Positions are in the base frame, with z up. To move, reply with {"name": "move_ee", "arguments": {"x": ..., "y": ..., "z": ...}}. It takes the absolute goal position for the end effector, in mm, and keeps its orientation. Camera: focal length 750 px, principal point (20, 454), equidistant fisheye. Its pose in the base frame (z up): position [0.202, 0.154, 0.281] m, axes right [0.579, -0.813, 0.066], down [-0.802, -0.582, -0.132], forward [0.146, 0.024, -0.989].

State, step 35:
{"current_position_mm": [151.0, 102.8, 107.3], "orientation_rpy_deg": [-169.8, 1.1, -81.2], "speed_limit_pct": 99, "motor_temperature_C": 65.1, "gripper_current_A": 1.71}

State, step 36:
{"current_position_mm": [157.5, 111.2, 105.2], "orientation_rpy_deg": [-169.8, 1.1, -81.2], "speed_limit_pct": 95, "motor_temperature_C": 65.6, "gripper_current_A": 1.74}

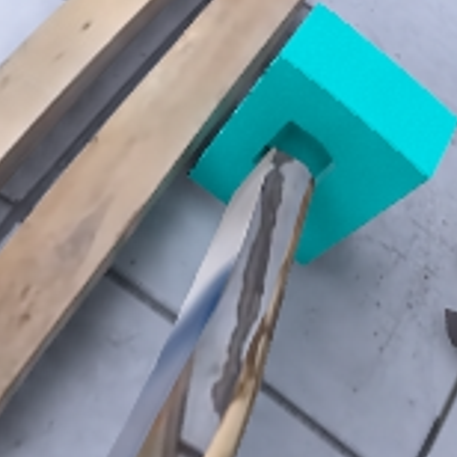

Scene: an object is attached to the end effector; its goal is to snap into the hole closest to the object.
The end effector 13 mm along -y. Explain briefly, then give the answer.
Now at [157.5, 111.2, 105.2]
Move by [0.0, -13.0, 0.0]
x: 157.5 + 0.0 = 157.5
y: 111.2 - 13.0 = 98.2
z: 105.2 + 0.0 = 105.2
Answer: {"name": "move_ee", "arguments": {"x": 157.5, "y": 98.2, "z": 105.2}}

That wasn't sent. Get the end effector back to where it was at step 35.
{"name": "move_ee", "arguments": {"x": 151.0, "y": 102.8, "z": 107.3}}
